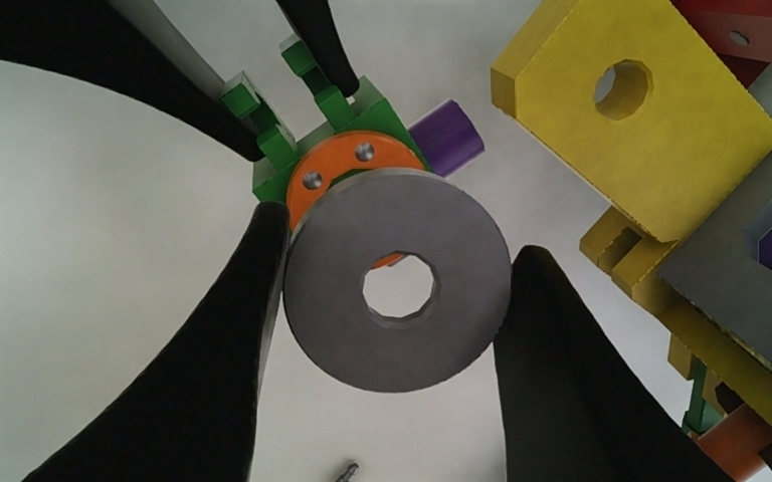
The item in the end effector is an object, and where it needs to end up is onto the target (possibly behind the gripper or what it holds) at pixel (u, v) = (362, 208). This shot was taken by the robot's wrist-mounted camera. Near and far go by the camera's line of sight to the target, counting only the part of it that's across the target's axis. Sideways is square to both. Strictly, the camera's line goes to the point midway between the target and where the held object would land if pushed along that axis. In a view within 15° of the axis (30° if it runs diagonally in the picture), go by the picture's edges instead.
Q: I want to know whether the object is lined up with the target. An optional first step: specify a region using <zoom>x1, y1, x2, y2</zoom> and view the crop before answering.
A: <zoom>190, 80, 550, 440</zoom>
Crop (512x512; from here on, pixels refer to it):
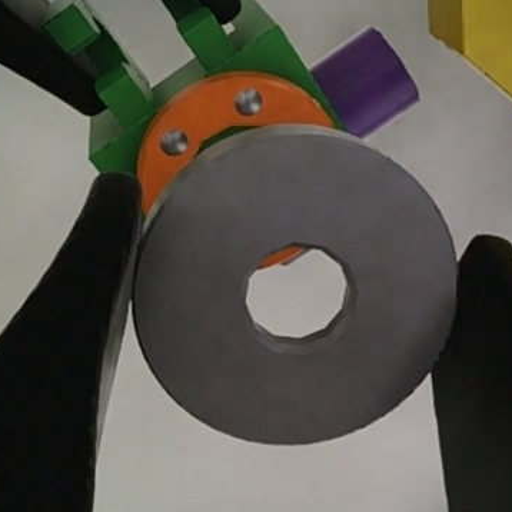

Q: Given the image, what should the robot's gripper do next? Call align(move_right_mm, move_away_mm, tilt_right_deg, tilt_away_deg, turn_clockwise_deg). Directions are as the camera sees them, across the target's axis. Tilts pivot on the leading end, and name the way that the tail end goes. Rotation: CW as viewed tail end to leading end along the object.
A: align(-0.5, -2.1, 1, 10, 0)
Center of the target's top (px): (245, 182)
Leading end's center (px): (289, 275)
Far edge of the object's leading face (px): (343, 401)
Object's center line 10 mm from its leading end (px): (298, 298)
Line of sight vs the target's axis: 23.5°
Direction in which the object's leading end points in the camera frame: [-0.12, -0.27, 0.96]
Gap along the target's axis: 0.0347 m
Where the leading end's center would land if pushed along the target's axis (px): (252, 190)
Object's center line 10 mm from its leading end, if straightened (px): (303, 308)
